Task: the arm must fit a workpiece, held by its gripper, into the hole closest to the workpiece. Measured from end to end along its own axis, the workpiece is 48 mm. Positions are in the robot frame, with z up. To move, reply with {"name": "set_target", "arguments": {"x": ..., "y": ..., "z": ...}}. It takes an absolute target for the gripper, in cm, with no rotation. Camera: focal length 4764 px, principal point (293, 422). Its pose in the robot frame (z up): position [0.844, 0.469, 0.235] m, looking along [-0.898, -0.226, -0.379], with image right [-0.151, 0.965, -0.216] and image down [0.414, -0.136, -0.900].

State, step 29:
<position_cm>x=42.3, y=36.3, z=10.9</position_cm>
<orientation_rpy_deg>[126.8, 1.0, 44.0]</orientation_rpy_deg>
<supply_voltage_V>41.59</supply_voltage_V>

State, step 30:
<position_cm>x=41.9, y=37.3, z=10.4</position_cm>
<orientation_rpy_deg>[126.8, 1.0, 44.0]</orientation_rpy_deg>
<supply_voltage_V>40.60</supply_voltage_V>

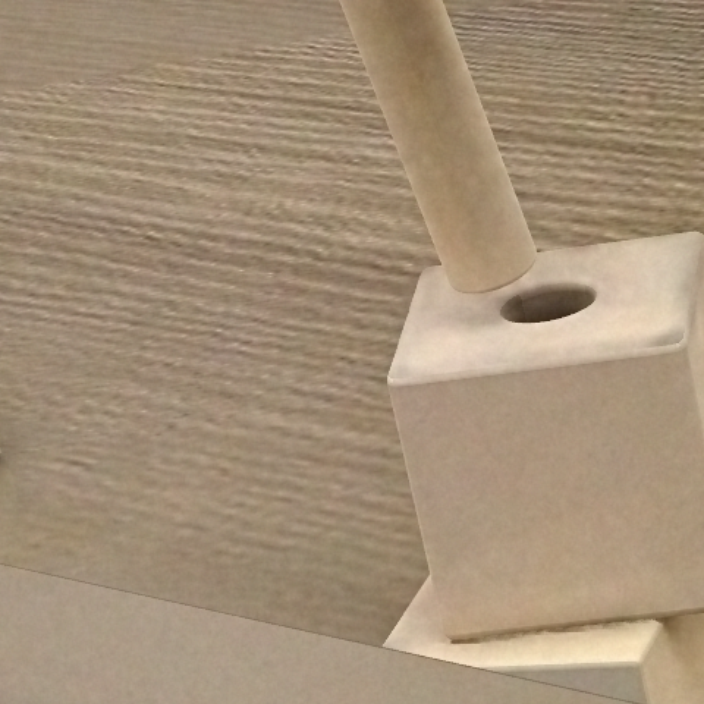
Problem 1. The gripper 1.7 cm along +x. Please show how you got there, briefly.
Now at x=41.9, y=37.3, z=10.4
Move by x=1.7, y=0.0, z=0.0
x: 41.9 + 1.7 = 43.6
y: 37.3 + 0.0 = 37.3
z: 10.4 + 0.0 = 10.4
So: {"name": "set_target", "arguments": {"x": 43.6, "y": 37.3, "z": 10.4}}
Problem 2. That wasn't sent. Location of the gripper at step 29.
x=42.3, y=36.3, z=10.9
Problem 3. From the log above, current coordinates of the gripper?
x=41.9, y=37.3, z=10.4
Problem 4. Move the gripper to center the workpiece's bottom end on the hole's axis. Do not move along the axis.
{"name": "set_target", "arguments": {"x": 41.8, "y": 37.7, "z": 10.4}}
